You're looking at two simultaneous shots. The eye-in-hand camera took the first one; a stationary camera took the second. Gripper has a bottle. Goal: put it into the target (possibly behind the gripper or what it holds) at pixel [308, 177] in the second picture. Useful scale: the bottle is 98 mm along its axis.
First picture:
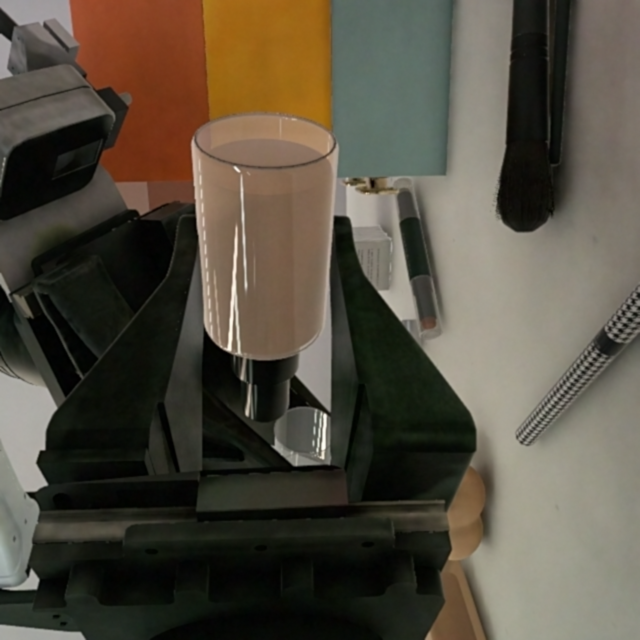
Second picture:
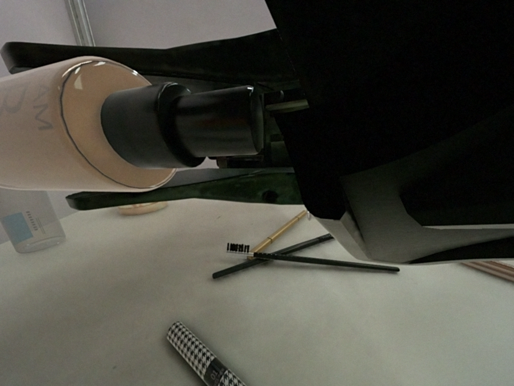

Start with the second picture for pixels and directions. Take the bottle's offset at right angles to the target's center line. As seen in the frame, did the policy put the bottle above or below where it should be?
Above
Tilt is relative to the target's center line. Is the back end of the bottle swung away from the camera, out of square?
No
